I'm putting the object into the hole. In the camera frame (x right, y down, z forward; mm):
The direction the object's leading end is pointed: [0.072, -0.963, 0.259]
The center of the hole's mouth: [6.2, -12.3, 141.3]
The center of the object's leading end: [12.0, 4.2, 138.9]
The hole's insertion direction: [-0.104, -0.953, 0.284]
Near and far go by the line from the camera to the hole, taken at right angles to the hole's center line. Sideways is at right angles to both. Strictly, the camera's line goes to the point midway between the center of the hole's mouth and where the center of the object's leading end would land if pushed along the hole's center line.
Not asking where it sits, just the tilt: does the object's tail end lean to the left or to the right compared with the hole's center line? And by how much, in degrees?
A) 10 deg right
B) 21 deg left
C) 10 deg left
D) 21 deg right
C
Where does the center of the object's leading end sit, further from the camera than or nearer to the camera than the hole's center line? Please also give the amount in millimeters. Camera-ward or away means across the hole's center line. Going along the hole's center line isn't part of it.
further, 2.9 mm
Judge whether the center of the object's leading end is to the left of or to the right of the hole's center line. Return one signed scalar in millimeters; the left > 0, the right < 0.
-3.8
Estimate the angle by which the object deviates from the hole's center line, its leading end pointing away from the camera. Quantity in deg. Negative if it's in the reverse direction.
-1
